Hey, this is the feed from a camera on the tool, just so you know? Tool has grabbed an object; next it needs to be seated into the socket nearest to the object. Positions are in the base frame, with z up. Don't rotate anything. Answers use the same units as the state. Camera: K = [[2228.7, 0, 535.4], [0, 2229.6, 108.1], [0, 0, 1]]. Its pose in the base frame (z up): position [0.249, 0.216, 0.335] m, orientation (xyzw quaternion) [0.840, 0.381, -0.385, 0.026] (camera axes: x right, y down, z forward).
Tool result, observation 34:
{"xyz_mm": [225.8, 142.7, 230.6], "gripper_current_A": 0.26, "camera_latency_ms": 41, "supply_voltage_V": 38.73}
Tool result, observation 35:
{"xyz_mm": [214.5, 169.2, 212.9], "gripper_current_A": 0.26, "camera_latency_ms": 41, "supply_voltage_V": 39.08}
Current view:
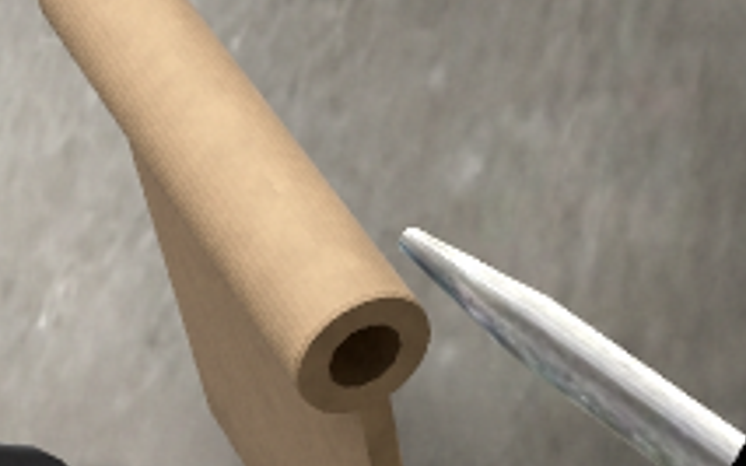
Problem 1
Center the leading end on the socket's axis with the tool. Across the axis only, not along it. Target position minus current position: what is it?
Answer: [1.7, -11.5, -5.1]

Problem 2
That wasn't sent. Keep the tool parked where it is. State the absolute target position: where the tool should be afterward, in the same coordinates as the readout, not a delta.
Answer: [214.5, 169.2, 212.9]
